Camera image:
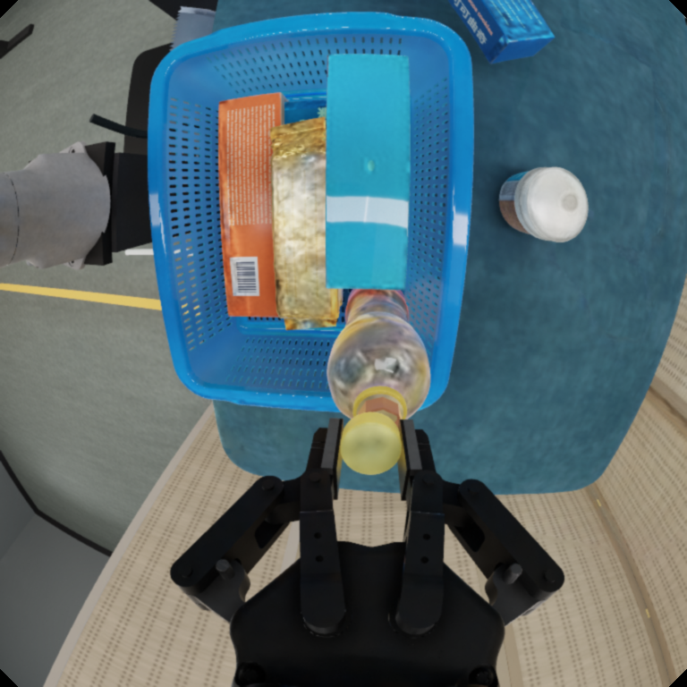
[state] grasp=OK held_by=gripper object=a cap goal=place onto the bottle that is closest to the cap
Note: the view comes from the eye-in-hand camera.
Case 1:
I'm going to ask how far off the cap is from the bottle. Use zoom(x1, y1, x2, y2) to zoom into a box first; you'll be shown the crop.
zoom(300, 370, 430, 500)
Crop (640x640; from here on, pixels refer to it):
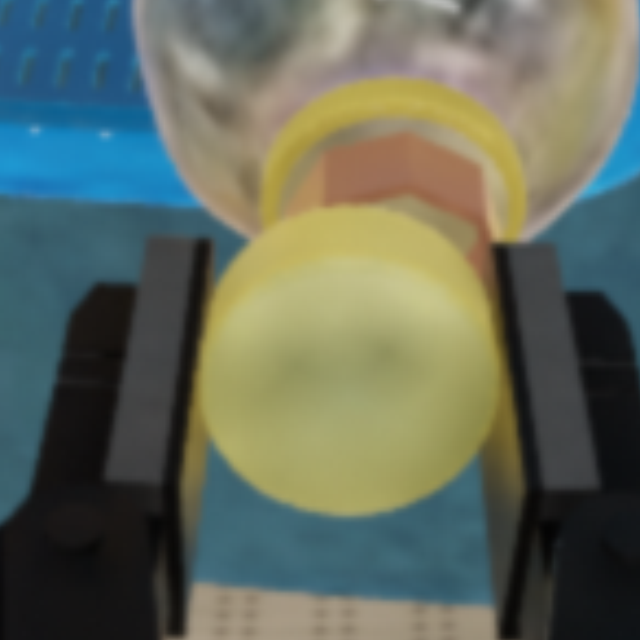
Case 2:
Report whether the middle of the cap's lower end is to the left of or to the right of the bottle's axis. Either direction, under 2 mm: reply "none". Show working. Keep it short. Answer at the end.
Leading end at [349, 330], bottle at [394, 275]
Gap along the axis ≈ 6.7 mm
Pushed straight on, it lands at [350, 290]
Its miss has a component of 44.4 px to the left
Scale that way ≈ 9.35 px/mm
Offset = 44.4 / 9.35 = 4.7 mm
So: left
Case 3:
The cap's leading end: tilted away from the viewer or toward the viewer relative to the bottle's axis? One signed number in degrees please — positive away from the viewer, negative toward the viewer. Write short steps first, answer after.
Leading end at [349, 330]
10 mm back along its center line: [349, 376]
If it were straight, that would be at [348, 396]
The difference has a component of 17.6 px toward the viewer
At about 7.41 px/mm, that's 17.6 / 7.41 = 2.4 mm
Its tail end leans asin(2.4 / 10) = 14° that way, so its leading end points away from the viewer
So: +14
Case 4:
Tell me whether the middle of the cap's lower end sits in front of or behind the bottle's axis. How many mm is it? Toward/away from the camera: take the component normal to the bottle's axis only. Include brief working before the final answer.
Leading end at [349, 330], bottle at [394, 275]
Gap along the axis ≈ 6.7 mm
Pushed straight on, it lands at [350, 290]
Its miss has a component of 14.9 px away from the viewer
Scale that way ≈ 7.26 px/mm
Offset = 14.9 / 7.26 = 2.1 mm
So: 2.1 mm behind
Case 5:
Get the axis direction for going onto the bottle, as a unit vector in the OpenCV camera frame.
[0.08, -0.41, 0.91]
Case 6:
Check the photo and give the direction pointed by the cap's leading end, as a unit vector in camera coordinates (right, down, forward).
[0.08, -0.18, 0.98]
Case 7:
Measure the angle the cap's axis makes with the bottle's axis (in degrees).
14
